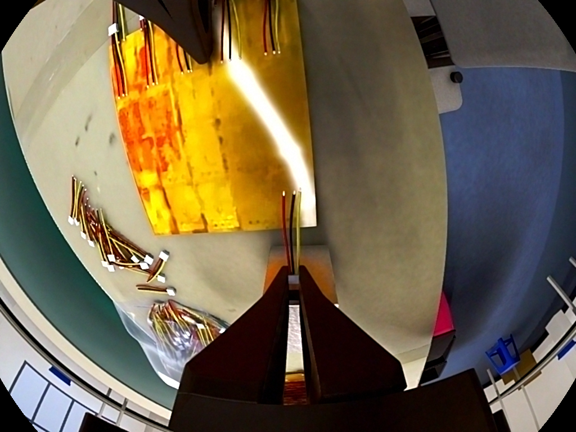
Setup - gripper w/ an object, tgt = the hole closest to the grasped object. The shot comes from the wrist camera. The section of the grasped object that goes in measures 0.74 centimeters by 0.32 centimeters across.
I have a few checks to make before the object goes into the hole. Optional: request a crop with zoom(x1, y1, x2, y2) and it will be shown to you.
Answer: zoom(230, 210, 330, 310)
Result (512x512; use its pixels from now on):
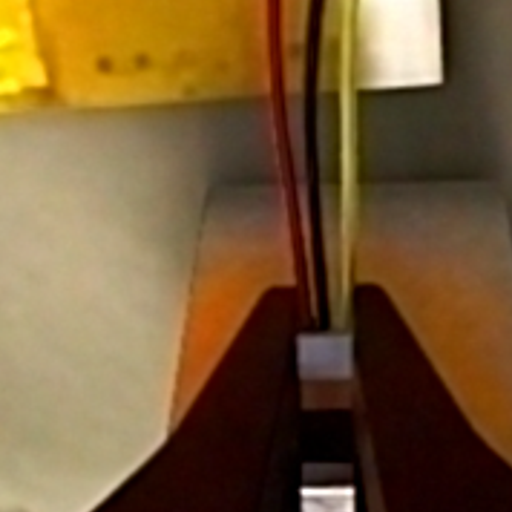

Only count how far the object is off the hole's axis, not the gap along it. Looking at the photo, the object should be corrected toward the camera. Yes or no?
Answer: Yes

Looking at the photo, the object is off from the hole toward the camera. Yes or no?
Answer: No

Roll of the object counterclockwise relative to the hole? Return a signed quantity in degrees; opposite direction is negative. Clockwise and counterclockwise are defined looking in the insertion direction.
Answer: 0

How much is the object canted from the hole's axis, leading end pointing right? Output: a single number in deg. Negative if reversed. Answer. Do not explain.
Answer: 0

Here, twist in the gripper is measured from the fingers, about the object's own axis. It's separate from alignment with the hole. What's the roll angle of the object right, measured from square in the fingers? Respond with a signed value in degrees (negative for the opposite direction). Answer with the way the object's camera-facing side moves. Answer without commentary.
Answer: -1
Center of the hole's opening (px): x=333, y=435
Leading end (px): x=326, y=370
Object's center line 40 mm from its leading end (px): x=315, y=24
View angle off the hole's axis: 42 deg
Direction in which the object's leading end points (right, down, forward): [0.04, 0.87, 0.49]

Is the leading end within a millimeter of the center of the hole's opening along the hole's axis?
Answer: No
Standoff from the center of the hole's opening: 5.4 mm
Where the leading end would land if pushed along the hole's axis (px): x=327, y=406
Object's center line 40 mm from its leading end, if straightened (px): x=311, y=20
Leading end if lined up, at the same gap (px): x=331, y=399
